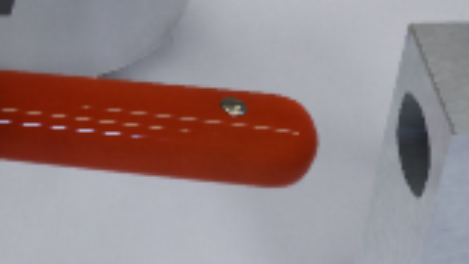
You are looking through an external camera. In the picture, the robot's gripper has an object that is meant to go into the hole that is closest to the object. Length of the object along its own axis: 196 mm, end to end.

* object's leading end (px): (314, 144)
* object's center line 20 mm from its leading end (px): (205, 135)
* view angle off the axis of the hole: 73°
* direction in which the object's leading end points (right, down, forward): [0.97, 0.06, 0.25]
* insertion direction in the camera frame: [0.99, -0.04, 0.13]
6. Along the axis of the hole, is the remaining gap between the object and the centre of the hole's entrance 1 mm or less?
no
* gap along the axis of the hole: 17.4 mm
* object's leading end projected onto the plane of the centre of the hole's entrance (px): (411, 142)
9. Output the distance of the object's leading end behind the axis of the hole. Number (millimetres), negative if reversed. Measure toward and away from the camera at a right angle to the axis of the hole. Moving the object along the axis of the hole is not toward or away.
+1.0
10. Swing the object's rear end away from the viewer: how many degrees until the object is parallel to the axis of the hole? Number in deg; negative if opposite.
+6
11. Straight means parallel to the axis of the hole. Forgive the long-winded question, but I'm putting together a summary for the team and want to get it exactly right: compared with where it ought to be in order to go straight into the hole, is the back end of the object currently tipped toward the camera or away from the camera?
Toward
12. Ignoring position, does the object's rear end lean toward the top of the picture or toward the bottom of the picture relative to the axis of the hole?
up
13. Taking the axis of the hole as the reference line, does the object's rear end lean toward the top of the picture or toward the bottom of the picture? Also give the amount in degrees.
6° up
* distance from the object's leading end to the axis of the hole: 1.1 mm
